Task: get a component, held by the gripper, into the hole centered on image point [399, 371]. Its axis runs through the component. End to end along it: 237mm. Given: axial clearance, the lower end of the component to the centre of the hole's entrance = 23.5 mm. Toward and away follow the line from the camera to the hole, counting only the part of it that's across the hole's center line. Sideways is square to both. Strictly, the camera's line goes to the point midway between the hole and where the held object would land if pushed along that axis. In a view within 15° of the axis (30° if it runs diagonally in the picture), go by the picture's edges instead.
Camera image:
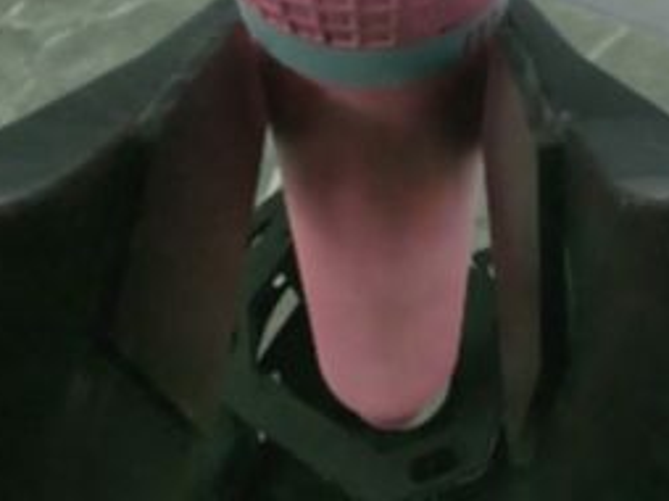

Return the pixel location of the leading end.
(390, 395)
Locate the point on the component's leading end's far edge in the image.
(377, 363)
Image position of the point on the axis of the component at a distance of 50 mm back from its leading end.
(387, 318)
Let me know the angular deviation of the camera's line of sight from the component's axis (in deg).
17°
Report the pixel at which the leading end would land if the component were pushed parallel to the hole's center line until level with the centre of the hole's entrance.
(403, 423)
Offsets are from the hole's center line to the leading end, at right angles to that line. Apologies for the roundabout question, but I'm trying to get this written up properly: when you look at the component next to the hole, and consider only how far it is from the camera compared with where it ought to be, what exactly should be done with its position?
Move it farther from the camera
